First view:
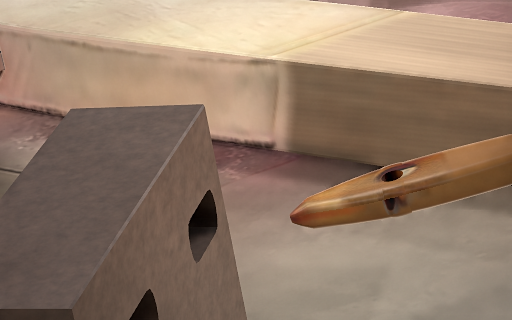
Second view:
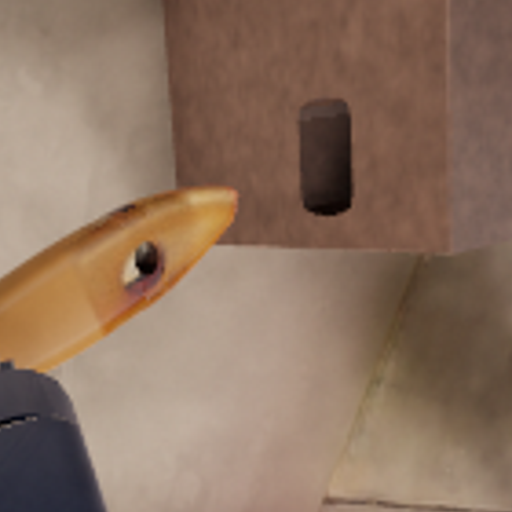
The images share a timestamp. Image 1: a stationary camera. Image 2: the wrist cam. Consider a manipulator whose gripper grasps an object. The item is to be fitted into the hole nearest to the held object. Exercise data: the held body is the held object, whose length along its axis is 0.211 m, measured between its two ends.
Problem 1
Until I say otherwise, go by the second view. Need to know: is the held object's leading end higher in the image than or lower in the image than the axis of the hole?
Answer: Lower

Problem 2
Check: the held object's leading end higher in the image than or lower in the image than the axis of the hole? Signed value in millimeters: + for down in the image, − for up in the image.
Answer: 4.0

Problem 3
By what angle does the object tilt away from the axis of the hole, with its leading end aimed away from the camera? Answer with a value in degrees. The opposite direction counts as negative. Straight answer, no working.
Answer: 7

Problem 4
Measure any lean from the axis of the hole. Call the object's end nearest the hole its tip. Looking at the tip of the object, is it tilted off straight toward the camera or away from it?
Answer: Away

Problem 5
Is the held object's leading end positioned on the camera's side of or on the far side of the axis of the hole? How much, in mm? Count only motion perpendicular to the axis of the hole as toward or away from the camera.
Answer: 0.5 mm to the far side

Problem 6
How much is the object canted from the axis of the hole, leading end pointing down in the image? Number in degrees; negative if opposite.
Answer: -15

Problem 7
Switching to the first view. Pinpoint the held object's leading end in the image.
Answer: [290, 218]

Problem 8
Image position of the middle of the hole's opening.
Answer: [203, 226]

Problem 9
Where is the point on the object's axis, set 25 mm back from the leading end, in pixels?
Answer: [373, 196]

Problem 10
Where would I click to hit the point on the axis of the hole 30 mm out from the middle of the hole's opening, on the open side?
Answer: [300, 224]

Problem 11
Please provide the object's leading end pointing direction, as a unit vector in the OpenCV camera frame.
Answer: [-0.95, 0.26, 0.15]

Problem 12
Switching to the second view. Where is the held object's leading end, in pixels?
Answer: [233, 194]

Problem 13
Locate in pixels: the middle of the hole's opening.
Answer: [325, 157]

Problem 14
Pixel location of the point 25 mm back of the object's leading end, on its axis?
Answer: [153, 244]

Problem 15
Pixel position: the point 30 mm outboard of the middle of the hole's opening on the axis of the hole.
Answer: [216, 177]

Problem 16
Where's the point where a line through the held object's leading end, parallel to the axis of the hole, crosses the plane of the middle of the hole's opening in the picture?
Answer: [325, 176]

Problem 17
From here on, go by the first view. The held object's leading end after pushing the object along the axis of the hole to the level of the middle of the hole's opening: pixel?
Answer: [207, 219]

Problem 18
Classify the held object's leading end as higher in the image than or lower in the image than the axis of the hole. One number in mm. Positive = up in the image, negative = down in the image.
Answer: 1.8

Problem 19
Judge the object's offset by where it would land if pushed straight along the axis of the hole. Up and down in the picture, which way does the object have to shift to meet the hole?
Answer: Down
